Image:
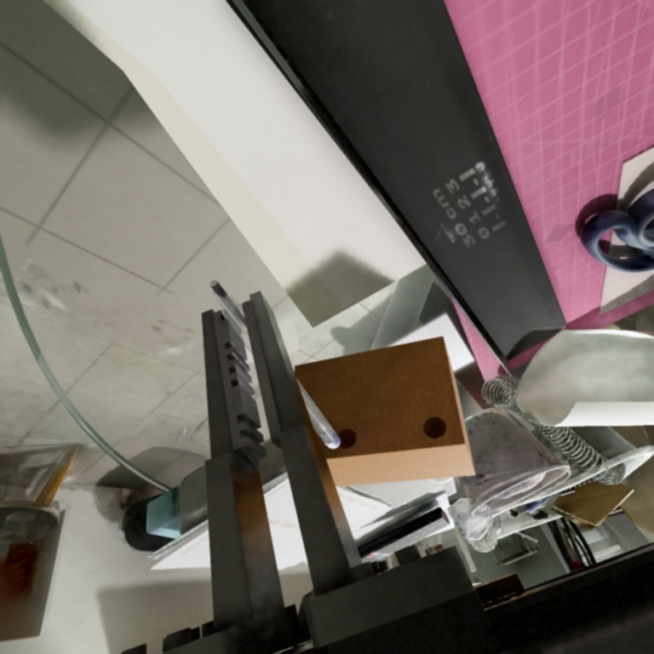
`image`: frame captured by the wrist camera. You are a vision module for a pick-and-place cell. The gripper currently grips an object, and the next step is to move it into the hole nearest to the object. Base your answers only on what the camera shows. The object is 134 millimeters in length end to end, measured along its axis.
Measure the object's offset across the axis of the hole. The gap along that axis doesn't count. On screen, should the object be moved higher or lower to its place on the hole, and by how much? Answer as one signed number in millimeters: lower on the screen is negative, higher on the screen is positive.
+5.1 mm
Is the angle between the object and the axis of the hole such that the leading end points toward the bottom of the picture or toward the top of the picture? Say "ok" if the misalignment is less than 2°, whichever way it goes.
ok
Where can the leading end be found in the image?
(333, 441)
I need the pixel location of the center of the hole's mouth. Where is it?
(346, 438)
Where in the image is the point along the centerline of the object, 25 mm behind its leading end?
(321, 426)
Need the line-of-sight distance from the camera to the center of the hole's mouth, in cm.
22.5 cm
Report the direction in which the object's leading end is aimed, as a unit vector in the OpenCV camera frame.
[0.26, 0.55, 0.79]
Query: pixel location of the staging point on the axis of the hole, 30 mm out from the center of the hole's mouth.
(326, 420)
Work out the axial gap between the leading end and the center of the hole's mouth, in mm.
12.1
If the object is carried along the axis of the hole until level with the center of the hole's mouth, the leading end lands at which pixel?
(341, 448)
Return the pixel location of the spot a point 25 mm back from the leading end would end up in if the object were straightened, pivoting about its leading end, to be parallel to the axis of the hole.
(315, 425)
